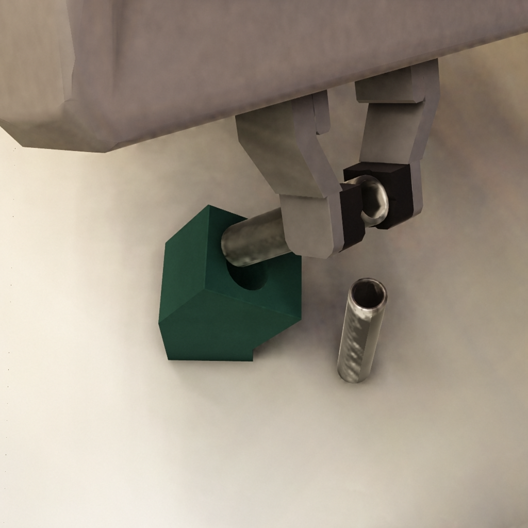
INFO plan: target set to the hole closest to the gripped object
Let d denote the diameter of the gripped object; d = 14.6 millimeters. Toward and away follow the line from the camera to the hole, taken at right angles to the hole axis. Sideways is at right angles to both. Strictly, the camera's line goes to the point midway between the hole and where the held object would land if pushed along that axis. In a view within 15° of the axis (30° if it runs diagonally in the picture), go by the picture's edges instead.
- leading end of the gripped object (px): (237, 246)
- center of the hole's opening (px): (247, 266)
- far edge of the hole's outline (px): (262, 255)
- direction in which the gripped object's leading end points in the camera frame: [-0.62, 0.20, 0.76]
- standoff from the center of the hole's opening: 2.8 mm
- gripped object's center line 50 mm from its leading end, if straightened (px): (325, 177)
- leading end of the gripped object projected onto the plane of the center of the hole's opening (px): (233, 249)

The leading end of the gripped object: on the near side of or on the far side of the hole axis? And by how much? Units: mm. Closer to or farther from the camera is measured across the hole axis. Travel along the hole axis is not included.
near side, 0.5 mm

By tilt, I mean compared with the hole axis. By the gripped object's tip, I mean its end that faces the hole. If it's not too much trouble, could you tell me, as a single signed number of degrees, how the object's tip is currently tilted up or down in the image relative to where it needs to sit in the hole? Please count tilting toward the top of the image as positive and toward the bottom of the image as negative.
+12°

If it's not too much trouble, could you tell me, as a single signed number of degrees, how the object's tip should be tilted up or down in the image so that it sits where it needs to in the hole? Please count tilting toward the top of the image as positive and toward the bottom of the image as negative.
-12°
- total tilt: 12°
